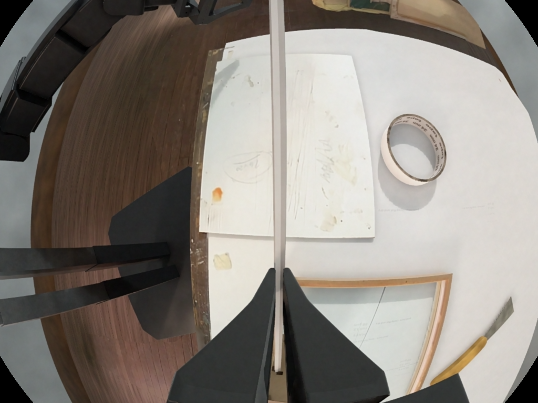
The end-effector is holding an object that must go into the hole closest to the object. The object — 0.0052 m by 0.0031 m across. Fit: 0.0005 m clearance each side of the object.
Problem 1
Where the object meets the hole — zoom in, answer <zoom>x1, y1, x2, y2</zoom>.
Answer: <zoom>240, 303, 340, 403</zoom>
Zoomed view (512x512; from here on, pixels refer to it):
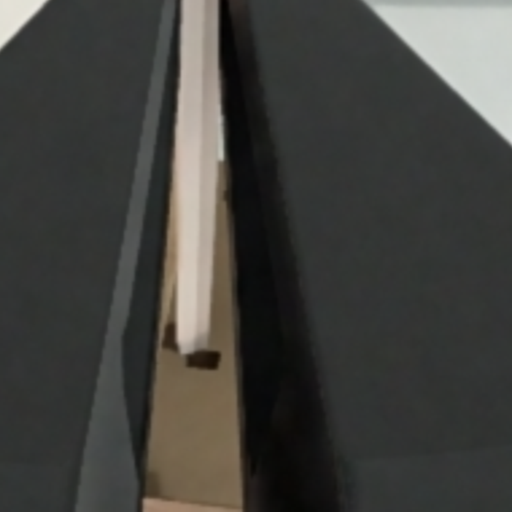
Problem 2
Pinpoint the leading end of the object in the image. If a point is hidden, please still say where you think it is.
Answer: (192, 345)
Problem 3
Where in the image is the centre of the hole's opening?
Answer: (202, 359)
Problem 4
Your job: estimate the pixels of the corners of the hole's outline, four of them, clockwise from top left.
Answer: (187, 347), (221, 351), (218, 371), (183, 366)
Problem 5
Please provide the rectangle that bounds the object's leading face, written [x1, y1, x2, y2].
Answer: [176, 335, 208, 354]
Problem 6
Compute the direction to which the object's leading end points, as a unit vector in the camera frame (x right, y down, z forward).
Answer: [0.02, 0.92, 0.39]
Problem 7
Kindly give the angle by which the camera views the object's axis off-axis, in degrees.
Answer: 22
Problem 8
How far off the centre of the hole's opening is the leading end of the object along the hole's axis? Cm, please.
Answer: 0.01 cm
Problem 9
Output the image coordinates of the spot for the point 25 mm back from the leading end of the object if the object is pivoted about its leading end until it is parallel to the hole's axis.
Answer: (193, 295)
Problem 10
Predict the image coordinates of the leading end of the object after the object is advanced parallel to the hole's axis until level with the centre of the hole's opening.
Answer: (192, 345)
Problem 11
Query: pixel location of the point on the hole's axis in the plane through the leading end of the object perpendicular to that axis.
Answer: (202, 359)
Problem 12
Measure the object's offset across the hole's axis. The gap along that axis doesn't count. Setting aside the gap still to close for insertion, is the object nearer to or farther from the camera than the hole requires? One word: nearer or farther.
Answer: farther
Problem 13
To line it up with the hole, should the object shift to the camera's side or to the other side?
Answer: the camera's side
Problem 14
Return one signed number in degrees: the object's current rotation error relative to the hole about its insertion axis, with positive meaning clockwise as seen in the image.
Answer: -23
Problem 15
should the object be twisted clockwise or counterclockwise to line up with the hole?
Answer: clockwise
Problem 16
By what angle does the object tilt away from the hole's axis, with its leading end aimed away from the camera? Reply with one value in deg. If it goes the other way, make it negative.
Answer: -1
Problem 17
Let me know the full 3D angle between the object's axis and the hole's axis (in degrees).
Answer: 1
